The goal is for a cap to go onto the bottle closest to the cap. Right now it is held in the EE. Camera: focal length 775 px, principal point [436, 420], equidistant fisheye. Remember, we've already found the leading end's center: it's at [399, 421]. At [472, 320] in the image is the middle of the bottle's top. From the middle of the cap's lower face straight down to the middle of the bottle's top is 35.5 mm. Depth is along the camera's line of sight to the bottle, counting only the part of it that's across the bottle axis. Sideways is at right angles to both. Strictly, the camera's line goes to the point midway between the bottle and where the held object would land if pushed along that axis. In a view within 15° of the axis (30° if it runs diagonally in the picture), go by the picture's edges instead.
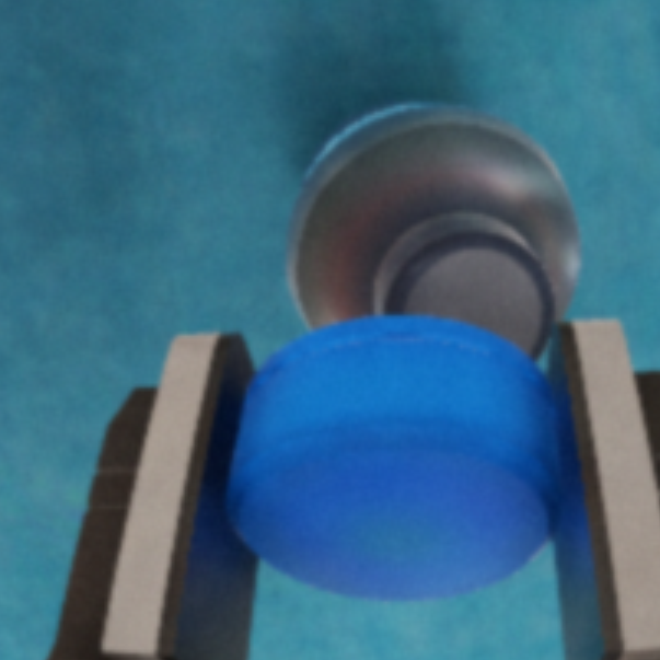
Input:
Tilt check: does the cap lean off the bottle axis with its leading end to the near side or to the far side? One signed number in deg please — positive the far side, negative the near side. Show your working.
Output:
Leading end at [399, 421]
10 mm back along its center line: [397, 495]
If it were straight, that would be at [408, 464]
The difference has a component of 30.6 px to the far side
At about 8.57 px/mm, that's 30.6 / 8.57 = 3.6 mm
Its back end leans asin(3.6 / 10) = 21° that way, so its leading end points to the near side
=> -21
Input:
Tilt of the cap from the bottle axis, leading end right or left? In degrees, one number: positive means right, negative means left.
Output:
+14
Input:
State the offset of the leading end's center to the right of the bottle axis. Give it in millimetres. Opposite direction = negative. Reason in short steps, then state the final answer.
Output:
Leading end at [399, 421], bottle at [472, 320]
Gap along the axis ≈ 35.5 mm
Pushed straight on, it lands at [377, 321]
Its miss has a component of 88.8 px left
Scale that way ≈ 6.49 px/mm
Offset = 88.8 / 6.49 = 13.7 mm
=> -13.7
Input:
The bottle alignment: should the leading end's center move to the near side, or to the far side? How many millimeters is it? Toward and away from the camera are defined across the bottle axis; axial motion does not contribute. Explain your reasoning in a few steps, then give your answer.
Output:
Leading end at [399, 421], bottle at [472, 320]
Gap along the axis ≈ 35.5 mm
Pushed straight on, it lands at [377, 321]
Its miss has a component of 34.3 px to the near side
Scale that way ≈ 6.1 px/mm
Offset = 34.3 / 6.1 = 5.6 mm
=> 5.6 mm to the far side
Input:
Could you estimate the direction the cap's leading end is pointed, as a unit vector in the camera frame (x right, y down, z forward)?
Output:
[-0.02, -0.77, 0.64]
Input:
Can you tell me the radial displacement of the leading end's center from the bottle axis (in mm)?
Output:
14.8
